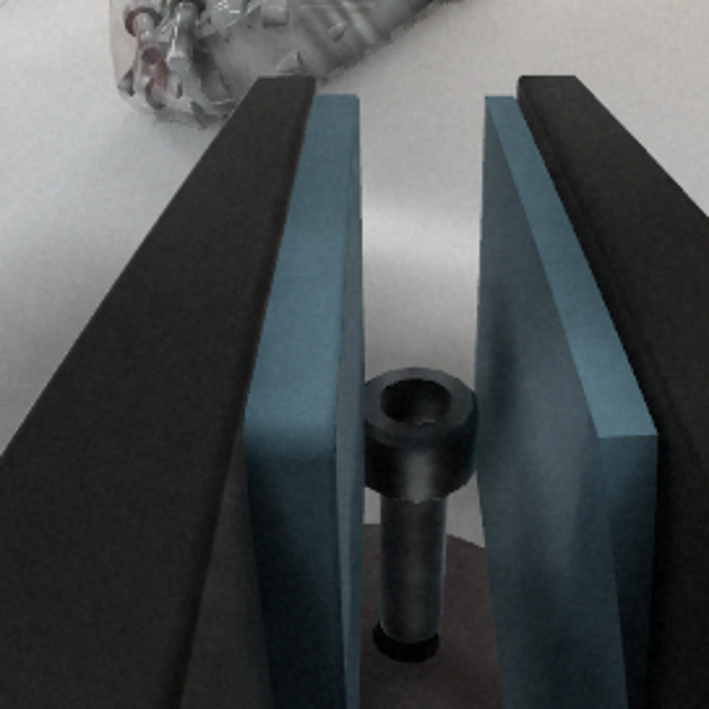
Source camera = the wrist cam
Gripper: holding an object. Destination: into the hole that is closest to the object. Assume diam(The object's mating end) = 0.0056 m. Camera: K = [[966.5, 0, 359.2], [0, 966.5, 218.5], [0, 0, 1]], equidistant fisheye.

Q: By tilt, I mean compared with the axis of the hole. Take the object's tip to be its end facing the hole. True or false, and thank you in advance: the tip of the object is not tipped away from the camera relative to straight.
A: False
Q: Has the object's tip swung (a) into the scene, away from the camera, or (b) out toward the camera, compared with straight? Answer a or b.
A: a
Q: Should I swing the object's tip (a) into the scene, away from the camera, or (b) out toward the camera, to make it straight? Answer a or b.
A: b
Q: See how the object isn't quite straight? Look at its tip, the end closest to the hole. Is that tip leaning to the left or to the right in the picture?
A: Right
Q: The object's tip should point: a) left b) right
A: a
